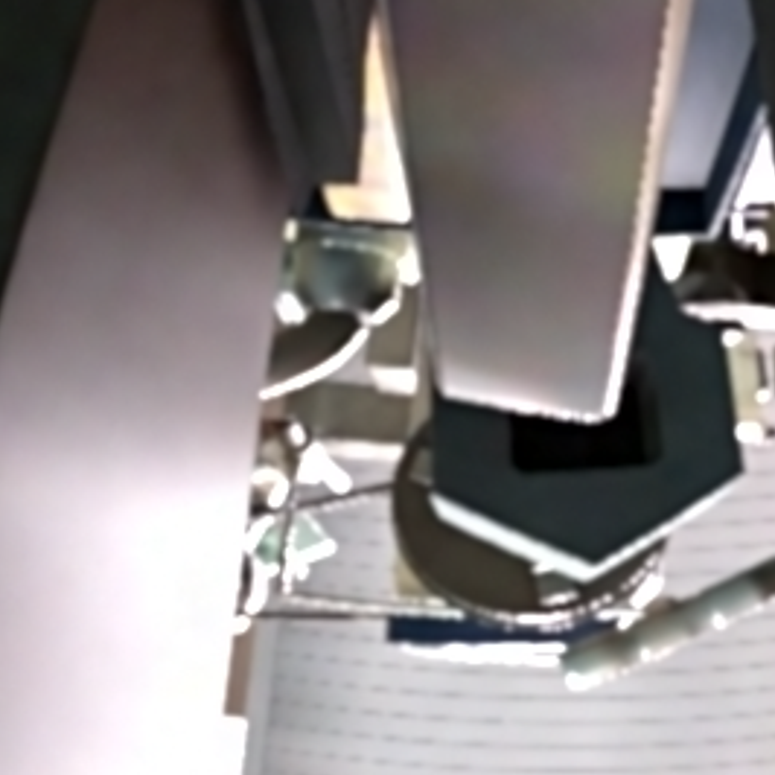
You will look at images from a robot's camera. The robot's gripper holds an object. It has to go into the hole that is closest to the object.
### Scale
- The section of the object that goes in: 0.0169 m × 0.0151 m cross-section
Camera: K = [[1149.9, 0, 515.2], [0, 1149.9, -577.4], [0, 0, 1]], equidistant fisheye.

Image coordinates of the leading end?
(536, 347)

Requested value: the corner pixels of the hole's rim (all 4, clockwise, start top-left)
(506, 356), (652, 348), (665, 464), (511, 474)

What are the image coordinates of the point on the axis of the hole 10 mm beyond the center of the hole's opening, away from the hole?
(588, 395)

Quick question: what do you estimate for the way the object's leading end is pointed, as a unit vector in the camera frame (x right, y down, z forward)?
[-0.01, 0.93, 0.37]

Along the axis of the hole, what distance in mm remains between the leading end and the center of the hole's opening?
Can't tell exactly from nearly end-on: about 27 to 43 mm. A side view would settle it.

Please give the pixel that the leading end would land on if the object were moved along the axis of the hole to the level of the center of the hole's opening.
(531, 412)

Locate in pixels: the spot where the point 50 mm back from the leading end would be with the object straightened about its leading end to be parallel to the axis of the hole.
(550, 148)

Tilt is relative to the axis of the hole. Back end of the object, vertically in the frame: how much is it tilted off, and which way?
7.3°, up

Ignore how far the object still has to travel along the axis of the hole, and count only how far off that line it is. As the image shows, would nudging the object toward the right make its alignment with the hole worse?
No

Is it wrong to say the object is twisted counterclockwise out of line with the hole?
Yes

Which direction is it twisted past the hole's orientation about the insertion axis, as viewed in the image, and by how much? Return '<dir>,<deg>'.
clockwise,13.8
